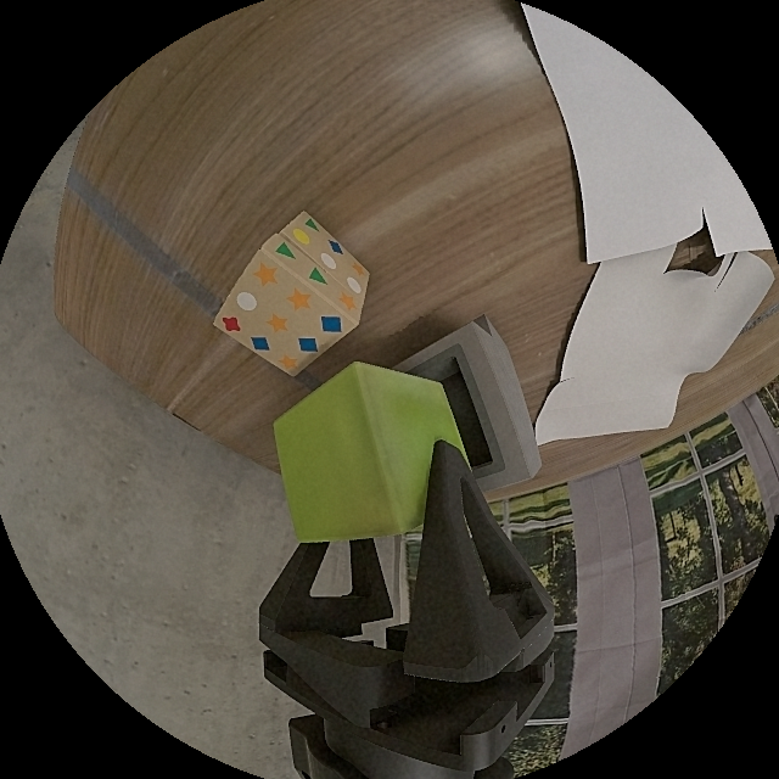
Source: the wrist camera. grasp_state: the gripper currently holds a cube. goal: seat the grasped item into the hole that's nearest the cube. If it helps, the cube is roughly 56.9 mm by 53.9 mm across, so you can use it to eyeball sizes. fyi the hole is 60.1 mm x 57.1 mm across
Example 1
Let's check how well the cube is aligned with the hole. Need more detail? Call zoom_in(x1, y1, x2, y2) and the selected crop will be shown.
zoom_in(240, 270, 590, 620)
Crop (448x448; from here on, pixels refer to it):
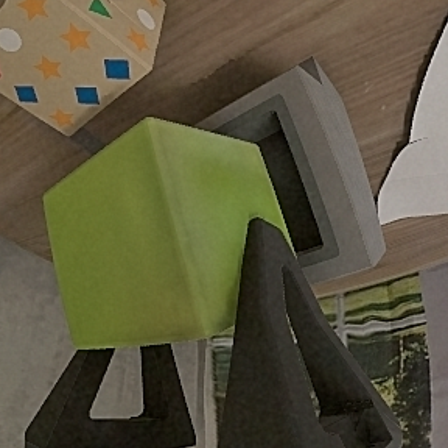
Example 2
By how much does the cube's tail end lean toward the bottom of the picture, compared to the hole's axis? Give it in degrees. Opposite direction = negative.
-2
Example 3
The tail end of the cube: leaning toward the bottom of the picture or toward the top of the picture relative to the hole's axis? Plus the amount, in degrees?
up, 2°
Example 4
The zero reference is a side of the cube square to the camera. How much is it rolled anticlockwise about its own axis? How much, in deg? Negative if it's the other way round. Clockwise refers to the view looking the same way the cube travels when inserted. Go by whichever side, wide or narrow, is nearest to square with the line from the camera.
+10
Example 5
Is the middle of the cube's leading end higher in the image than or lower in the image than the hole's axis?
lower
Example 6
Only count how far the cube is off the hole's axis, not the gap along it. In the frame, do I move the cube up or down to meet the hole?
up
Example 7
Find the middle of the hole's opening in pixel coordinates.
(236, 202)
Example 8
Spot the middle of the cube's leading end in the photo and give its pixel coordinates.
(220, 237)
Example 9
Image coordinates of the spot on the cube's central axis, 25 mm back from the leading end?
(178, 243)
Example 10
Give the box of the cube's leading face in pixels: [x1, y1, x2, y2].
[153, 143, 306, 314]
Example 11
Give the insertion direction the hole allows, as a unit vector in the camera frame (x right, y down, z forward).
[0.61, 0.08, 0.79]
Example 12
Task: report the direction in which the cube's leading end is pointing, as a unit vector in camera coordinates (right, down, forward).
[0.62, 0.10, 0.78]
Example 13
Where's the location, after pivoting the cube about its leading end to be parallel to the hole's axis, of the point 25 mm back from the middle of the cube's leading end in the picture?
(178, 245)
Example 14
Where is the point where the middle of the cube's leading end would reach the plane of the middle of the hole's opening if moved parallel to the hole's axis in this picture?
(235, 233)
